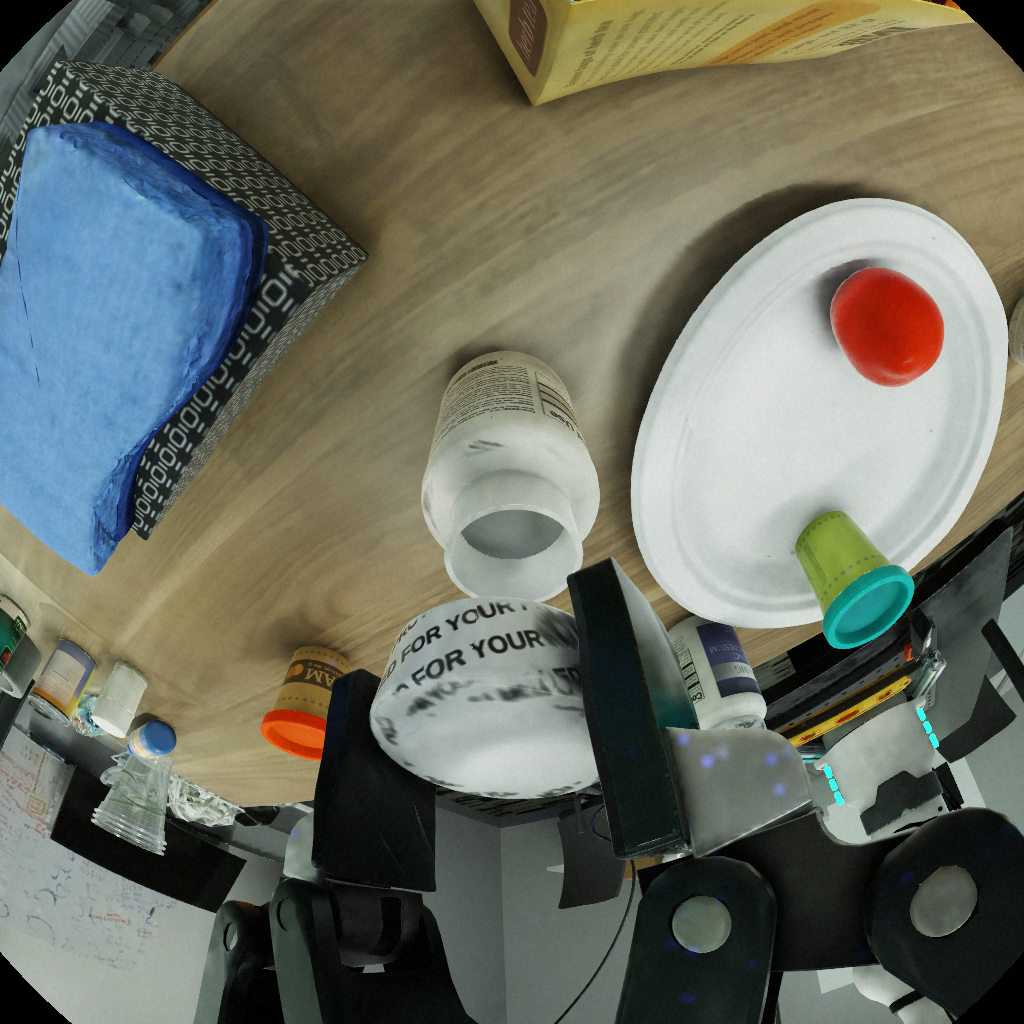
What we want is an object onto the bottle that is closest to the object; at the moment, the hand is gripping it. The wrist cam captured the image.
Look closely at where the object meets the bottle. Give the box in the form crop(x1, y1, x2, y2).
crop(180, 430, 670, 920)
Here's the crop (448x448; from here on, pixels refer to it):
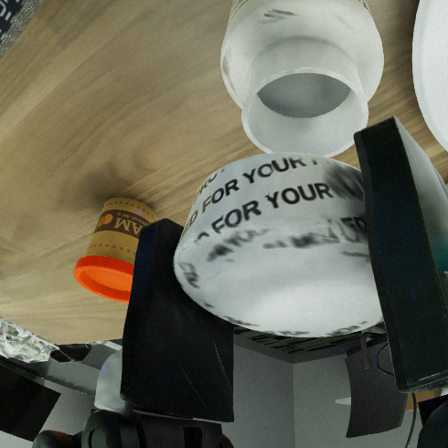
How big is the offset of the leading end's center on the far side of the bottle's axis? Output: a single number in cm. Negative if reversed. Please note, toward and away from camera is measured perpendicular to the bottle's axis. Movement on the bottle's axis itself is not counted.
-0.20
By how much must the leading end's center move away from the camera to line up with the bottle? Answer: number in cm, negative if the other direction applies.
0.20
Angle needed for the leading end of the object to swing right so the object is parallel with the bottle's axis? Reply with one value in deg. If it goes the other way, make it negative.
-5.1
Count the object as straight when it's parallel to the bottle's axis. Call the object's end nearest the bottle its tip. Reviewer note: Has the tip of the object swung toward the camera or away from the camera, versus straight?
The tip has swung 5.5° away from the camera.
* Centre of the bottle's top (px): (305,119)
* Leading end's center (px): (297,220)
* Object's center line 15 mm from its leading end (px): (291,288)
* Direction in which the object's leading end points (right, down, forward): [0.06, -0.52, 0.85]
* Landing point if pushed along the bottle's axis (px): (294,114)
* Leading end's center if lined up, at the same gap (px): (311,225)
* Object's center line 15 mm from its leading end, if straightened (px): (300,292)
